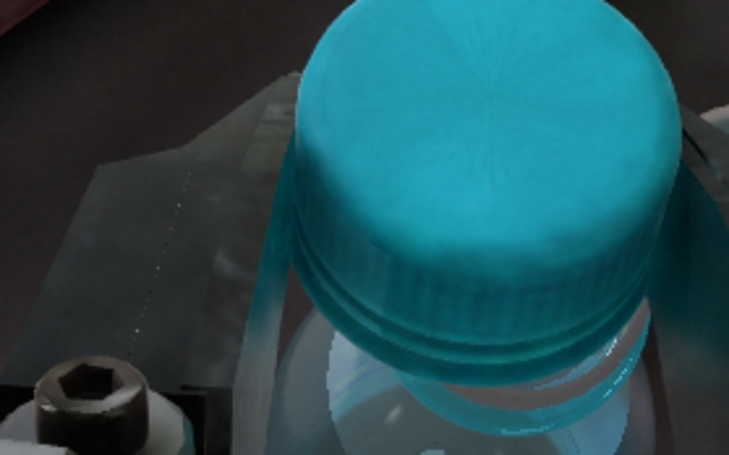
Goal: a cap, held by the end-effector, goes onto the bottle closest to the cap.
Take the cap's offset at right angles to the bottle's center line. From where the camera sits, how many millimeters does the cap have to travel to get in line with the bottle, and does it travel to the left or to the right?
6 mm, to the right
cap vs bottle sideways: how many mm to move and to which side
6 mm, right
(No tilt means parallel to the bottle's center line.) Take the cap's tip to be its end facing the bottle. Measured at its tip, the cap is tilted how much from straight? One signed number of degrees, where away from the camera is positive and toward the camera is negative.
-14°
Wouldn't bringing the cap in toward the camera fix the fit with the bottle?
No
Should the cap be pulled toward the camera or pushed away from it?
pushed
